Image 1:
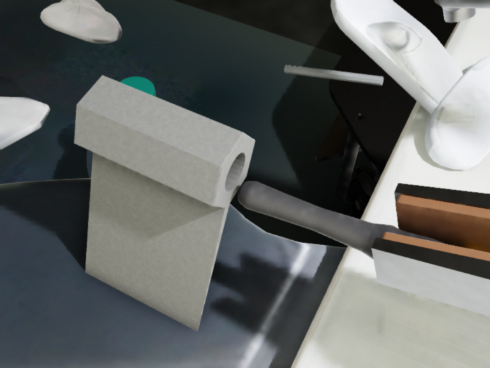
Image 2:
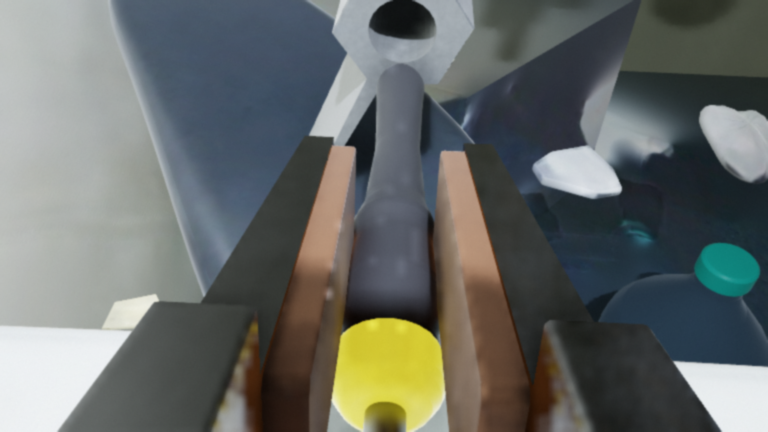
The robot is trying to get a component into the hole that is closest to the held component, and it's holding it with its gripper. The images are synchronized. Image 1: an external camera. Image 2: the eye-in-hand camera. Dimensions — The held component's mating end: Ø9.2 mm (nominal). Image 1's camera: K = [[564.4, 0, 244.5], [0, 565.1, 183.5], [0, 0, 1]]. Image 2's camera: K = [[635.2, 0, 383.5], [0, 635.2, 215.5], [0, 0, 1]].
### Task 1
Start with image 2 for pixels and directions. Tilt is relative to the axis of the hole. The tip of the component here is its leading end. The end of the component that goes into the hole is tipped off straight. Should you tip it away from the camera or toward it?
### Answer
toward
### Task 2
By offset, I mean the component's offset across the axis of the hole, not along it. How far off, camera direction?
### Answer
8.8 mm too far from the camera.
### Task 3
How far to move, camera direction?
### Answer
8.8 mm toward the camera.
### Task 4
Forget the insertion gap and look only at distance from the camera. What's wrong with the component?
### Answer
Too far from the camera.
